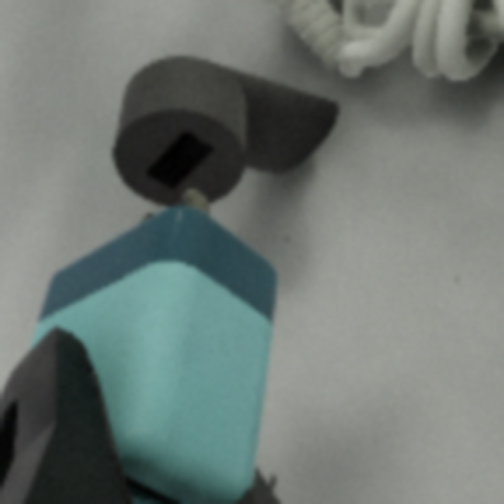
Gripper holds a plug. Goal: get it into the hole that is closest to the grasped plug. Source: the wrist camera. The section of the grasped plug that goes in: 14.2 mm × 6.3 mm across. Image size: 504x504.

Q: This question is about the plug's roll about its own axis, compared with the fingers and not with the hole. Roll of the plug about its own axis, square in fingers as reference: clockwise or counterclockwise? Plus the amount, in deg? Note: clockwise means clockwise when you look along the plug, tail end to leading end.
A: Clockwise, 5.8°
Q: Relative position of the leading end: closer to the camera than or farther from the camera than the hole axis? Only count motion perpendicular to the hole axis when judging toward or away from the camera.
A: Closer
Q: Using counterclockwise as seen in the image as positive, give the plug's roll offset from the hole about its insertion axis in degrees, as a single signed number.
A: -9.1
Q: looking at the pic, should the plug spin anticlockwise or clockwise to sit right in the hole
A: anticlockwise
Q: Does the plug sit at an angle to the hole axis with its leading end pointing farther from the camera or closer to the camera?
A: Closer
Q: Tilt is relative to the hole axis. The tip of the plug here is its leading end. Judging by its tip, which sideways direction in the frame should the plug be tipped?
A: Left
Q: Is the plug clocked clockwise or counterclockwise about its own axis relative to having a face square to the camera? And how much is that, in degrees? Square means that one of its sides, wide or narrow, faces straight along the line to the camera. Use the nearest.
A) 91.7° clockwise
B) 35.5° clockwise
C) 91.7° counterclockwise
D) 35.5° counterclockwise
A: B
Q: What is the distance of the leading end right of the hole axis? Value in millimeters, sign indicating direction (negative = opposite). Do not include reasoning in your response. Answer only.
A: 0
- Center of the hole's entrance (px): (179, 161)
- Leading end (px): (175, 206)
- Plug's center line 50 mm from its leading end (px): (125, 438)
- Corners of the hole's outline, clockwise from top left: (184, 130), (215, 148), (173, 190), (144, 173)
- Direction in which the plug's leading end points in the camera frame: [0.20, -0.83, 0.52]
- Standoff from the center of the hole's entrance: 25 mm
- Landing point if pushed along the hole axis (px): (183, 127)
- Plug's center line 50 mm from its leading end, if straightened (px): (152, 427)
